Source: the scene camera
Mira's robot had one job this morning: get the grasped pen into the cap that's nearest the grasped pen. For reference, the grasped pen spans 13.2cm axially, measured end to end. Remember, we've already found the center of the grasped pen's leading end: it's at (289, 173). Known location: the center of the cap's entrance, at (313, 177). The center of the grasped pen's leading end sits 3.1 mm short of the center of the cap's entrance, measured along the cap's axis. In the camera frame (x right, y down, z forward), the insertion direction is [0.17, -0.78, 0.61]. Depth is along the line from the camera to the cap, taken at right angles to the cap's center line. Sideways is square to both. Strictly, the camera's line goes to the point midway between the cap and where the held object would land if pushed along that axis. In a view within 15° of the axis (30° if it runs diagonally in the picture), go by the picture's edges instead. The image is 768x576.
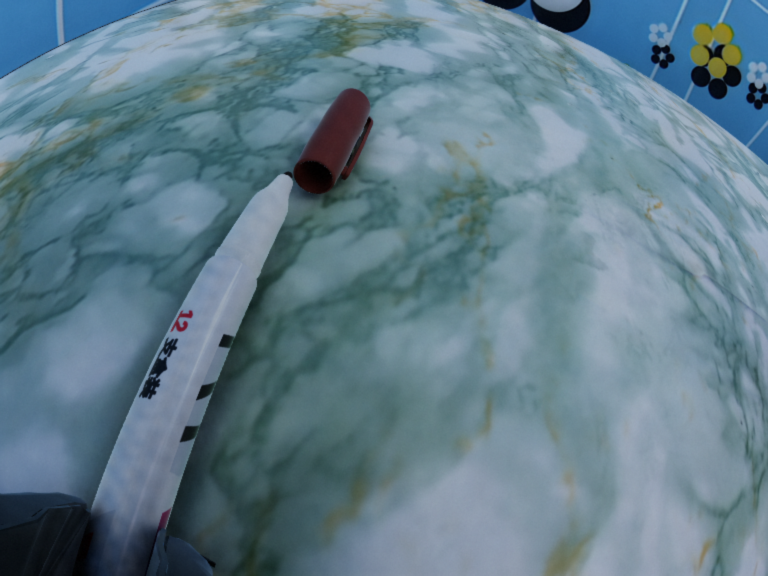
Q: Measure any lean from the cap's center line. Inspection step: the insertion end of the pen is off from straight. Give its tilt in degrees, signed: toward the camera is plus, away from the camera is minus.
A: -3°

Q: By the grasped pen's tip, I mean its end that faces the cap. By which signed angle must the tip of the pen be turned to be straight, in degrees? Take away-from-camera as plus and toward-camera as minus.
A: -3°

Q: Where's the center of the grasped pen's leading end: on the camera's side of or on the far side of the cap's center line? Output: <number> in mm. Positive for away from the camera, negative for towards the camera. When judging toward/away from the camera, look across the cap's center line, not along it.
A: 0

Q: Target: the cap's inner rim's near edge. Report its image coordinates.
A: (321, 164)

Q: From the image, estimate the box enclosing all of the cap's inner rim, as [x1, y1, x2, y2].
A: [295, 161, 332, 192]

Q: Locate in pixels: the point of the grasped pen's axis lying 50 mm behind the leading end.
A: (190, 358)

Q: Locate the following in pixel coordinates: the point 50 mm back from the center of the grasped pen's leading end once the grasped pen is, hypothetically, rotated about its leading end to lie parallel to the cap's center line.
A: (190, 365)

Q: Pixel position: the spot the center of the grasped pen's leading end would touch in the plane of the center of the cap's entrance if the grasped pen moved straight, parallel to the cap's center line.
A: (294, 165)
